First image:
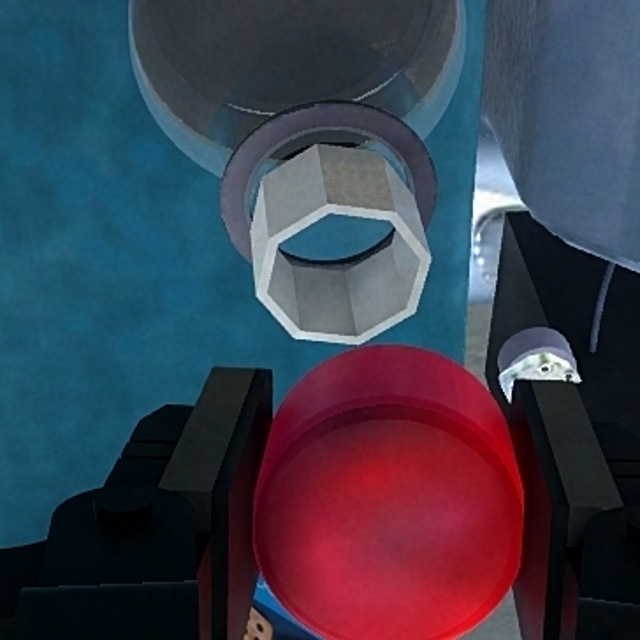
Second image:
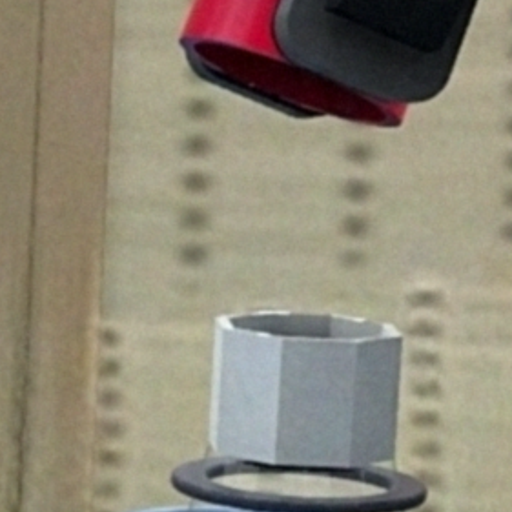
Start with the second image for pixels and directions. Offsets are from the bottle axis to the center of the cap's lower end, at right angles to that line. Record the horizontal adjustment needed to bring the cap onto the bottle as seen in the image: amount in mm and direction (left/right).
4.2 mm right
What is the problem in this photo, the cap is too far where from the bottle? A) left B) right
A
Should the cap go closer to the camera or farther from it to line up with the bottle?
Farther
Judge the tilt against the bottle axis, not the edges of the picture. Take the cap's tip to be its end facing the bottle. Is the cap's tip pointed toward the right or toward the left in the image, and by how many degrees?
Toward the left, 17°
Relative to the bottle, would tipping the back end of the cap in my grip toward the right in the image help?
No
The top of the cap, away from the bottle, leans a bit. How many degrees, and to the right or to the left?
17° to the right
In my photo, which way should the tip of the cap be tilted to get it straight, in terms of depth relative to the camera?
Away from the camera
